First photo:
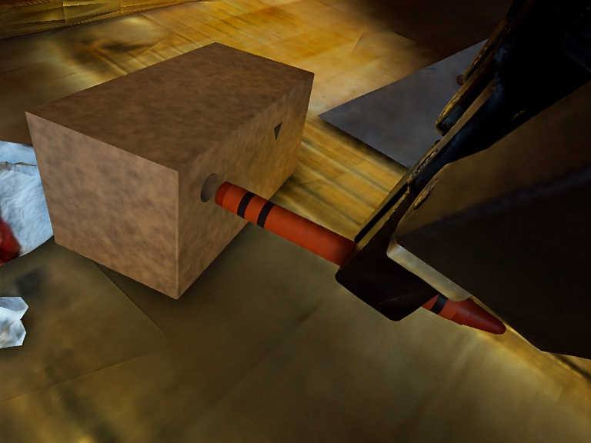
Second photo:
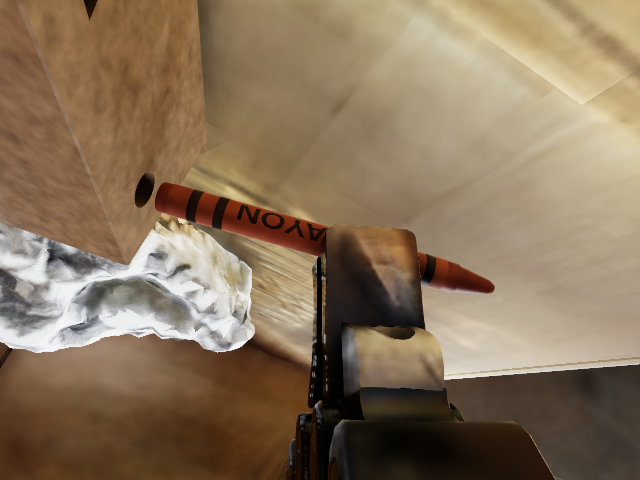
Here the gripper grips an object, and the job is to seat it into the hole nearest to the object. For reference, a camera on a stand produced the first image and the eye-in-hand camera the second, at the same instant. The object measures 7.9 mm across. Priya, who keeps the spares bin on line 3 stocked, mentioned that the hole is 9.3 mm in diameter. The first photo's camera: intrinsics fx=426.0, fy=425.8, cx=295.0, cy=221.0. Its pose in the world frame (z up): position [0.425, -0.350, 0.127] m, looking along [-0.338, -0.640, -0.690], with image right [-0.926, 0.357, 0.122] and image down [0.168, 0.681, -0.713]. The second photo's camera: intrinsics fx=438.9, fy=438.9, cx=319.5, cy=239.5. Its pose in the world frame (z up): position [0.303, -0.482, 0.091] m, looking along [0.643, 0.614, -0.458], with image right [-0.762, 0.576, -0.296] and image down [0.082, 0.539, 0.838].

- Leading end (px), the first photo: (220, 192)
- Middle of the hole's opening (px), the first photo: (209, 187)
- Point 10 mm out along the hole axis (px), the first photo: (238, 199)
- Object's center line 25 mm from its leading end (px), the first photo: (296, 229)
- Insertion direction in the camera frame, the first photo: [-0.91, -0.36, 0.21]
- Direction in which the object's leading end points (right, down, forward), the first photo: [-0.89, -0.43, 0.18]
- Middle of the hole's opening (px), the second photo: (144, 189)
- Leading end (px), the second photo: (160, 196)
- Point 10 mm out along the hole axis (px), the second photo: (183, 202)
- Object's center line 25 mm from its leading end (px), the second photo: (259, 223)
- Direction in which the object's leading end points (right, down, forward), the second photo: [-0.96, -0.27, -0.04]
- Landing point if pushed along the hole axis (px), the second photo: (144, 190)
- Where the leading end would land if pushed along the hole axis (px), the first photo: (208, 187)
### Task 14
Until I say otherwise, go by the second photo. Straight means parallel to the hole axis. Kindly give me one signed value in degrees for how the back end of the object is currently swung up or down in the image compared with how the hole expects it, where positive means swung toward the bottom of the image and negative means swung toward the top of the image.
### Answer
-3°
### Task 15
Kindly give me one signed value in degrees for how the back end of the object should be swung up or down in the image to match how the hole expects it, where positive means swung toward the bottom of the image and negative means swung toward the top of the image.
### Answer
+3°
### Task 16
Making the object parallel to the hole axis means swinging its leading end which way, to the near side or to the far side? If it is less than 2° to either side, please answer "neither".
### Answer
Far side
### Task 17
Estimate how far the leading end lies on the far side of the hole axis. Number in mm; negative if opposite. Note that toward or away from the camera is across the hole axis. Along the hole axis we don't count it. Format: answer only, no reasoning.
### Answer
0.1
